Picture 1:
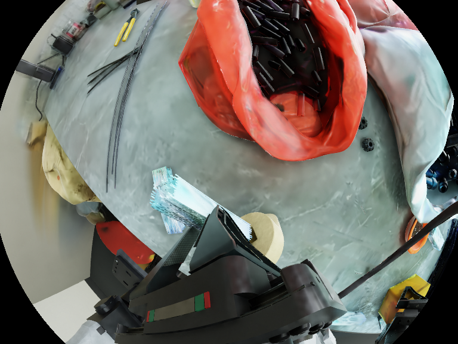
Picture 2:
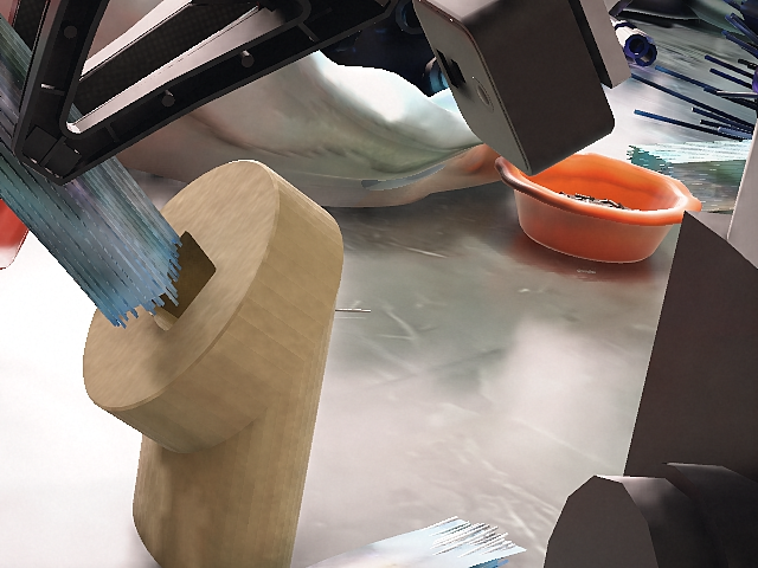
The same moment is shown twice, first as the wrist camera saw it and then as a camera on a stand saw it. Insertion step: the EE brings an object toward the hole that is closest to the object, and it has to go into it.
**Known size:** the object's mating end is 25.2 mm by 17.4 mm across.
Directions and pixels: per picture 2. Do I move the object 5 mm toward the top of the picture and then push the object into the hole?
No. Tilt the object's rear end 14.5° toward the bottom of the picture and 2.3° further from the camera, pivoting on its leading end. Twist it 23.5° anticlockwise, as seen from its rear end. Then make that move, and push it straight in.
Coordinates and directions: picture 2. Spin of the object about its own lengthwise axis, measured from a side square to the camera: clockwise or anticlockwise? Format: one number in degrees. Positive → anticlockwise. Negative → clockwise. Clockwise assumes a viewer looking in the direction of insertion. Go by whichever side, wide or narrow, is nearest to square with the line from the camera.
-25.9
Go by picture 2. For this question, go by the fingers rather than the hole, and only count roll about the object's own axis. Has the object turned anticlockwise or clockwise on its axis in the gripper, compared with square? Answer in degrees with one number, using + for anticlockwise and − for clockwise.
-21.9
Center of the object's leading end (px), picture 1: (241, 235)
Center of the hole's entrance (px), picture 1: (244, 239)
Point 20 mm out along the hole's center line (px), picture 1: (231, 230)
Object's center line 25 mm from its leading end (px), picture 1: (226, 228)
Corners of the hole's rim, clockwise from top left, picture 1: (232, 240), (252, 226), (257, 239), (236, 253)
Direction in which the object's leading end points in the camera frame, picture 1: [0.57, 0.54, 0.62]
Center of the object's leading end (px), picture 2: (152, 289)
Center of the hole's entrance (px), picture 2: (175, 281)
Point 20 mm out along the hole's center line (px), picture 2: (109, 235)
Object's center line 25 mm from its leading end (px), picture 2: (88, 212)
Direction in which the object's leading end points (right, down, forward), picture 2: [0.51, 0.69, 0.51]
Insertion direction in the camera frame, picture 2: [0.69, 0.51, 0.51]
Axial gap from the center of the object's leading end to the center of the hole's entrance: 3 mm
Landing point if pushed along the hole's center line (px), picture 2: (163, 296)
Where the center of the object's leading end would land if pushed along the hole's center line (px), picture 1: (243, 236)
